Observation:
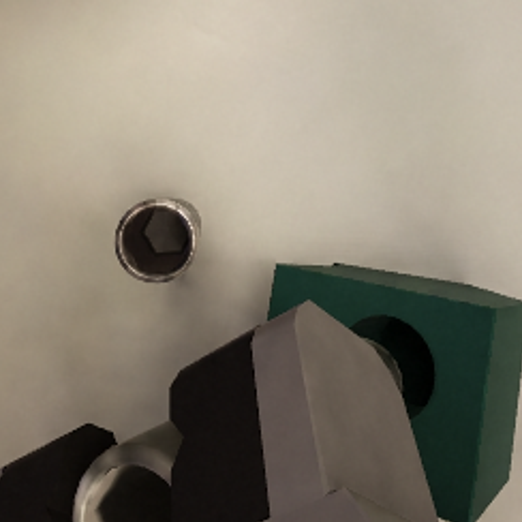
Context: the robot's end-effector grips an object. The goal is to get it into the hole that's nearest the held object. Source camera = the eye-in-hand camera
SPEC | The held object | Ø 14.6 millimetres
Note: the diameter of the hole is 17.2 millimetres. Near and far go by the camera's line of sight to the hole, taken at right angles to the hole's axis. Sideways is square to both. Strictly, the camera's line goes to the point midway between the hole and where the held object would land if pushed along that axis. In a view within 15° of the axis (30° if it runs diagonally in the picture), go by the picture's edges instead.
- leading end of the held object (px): [360, 381]
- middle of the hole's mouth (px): [383, 369]
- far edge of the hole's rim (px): [337, 384]
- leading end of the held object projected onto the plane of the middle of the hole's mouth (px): [363, 381]
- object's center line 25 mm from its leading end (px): [303, 420]
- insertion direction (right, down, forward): [0.49, 0.18, 0.85]
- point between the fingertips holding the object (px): [175, 403]
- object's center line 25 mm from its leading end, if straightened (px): [294, 404]

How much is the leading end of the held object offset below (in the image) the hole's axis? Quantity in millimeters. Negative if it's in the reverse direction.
0.7

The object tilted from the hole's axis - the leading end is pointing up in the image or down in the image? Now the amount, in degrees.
up, 5°

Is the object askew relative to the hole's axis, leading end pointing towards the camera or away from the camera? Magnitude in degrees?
away, 1°

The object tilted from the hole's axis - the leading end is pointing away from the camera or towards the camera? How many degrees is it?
away, 1°

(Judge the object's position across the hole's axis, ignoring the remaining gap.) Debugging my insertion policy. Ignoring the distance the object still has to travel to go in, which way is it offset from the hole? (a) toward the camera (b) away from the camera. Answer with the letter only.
b

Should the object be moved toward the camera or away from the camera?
toward the camera
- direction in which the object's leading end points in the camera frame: [0.44, 0.11, 0.89]
